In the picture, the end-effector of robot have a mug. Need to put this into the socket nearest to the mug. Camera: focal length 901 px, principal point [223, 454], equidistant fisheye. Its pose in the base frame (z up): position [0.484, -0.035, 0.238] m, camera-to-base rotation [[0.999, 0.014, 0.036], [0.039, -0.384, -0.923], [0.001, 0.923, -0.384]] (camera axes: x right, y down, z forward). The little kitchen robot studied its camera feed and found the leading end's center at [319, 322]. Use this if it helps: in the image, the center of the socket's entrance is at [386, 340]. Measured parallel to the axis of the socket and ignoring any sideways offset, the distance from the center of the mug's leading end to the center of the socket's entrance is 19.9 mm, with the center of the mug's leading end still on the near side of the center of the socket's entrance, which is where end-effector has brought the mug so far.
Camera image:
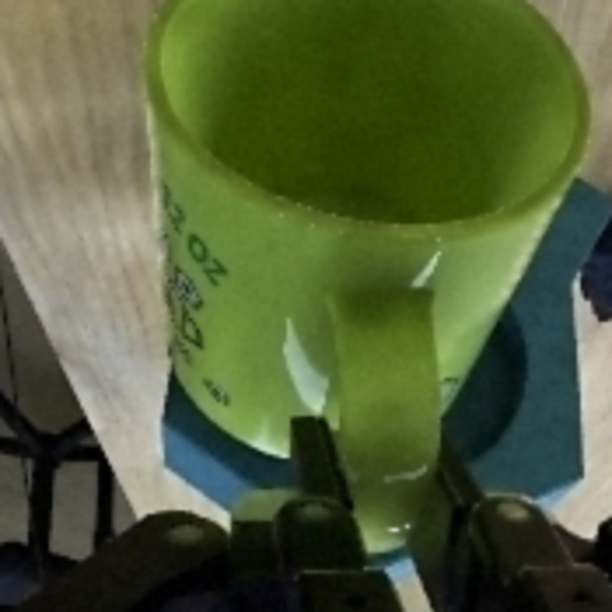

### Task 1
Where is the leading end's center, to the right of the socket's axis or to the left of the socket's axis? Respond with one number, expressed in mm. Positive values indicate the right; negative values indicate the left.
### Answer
-19.8
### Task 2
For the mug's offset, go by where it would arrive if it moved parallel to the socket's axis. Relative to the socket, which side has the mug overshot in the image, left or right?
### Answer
Left
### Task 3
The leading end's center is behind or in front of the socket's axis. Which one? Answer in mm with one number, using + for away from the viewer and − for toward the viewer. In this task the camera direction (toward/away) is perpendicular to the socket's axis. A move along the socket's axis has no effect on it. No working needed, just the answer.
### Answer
-13.8
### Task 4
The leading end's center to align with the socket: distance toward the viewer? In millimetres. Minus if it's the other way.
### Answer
-13.8
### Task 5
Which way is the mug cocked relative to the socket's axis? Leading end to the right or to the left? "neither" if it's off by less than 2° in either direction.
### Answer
neither
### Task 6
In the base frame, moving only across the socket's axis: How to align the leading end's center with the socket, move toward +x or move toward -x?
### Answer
+x
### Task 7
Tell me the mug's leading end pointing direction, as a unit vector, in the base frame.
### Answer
[0.02, -1.00, 0.01]
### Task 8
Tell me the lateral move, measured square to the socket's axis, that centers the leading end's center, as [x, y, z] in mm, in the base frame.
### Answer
[23.3, 0.0, -6.4]
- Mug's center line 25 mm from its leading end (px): [330, 269]
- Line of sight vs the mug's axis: 32°
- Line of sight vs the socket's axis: 32°
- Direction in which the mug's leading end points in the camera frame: [-0.02, 0.39, 0.92]
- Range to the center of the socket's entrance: 27.0 cm
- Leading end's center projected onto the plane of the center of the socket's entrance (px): [310, 357]
